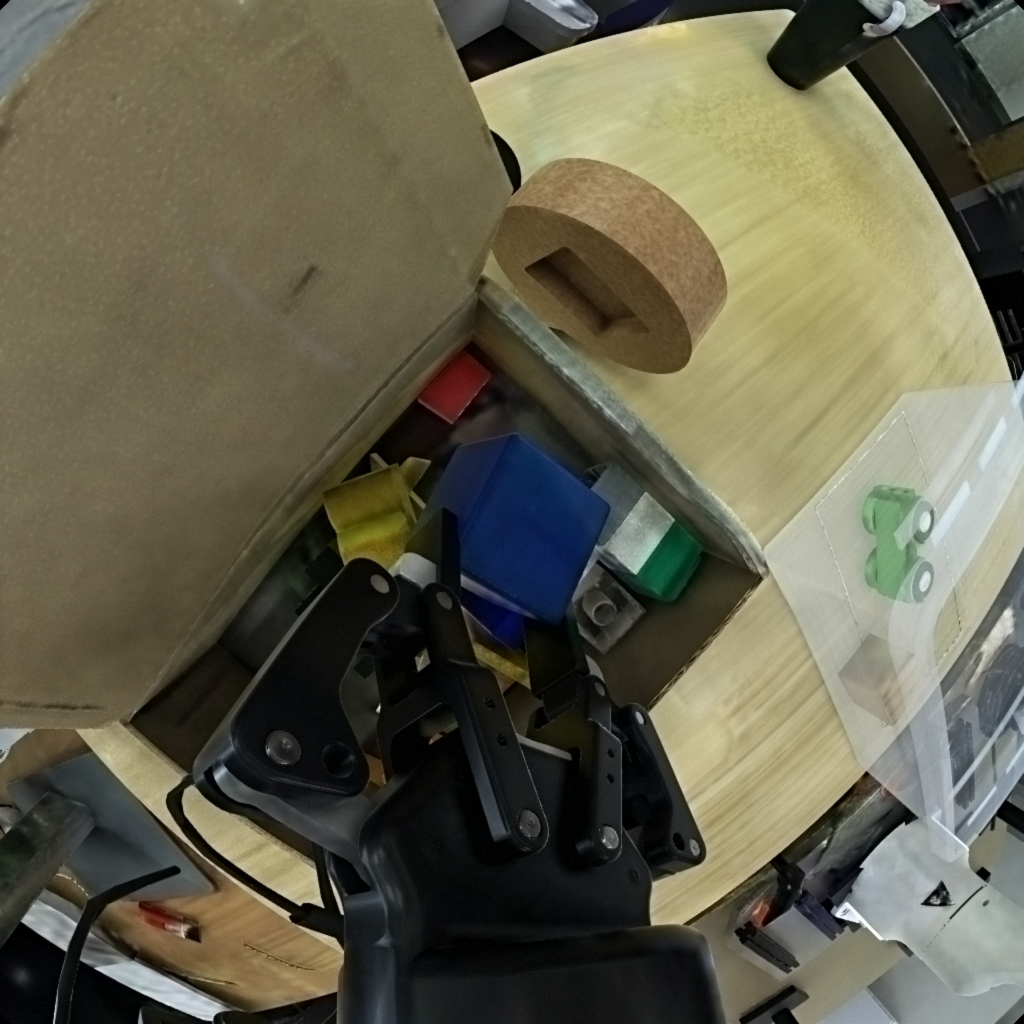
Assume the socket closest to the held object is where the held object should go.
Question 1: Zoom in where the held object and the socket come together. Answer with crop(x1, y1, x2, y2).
crop(360, 150, 890, 680)
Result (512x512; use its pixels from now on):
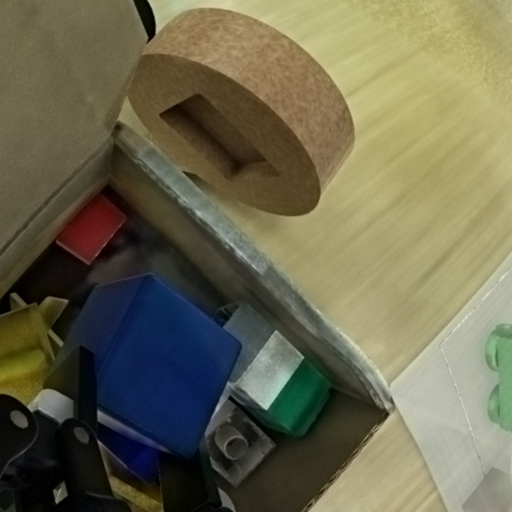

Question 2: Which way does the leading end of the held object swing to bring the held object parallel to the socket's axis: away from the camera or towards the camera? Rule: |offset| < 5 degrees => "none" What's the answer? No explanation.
Towards

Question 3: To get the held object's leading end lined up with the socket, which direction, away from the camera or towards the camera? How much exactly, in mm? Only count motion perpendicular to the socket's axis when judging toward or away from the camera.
Away, 13.2 mm

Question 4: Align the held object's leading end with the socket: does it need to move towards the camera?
No

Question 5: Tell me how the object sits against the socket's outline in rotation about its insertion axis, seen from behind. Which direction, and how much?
Clockwise, 2 degrees

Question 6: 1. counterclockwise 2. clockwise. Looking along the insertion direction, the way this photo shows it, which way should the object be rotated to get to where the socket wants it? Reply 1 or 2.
1

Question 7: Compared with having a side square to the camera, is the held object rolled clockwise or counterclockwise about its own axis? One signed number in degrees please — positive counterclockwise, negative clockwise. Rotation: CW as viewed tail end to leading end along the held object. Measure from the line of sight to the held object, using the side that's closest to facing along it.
-28

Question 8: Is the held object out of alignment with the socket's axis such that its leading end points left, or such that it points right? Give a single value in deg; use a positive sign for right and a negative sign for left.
-8
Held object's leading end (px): [167, 311]
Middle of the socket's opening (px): [216, 142]
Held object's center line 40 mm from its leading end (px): [121, 402]
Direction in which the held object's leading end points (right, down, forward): [0.44, -0.86, 0.24]
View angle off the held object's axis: 71 degrees
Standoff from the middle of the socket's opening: 75.8 mm
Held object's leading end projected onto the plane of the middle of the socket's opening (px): [272, 168]
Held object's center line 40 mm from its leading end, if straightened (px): [107, 393]
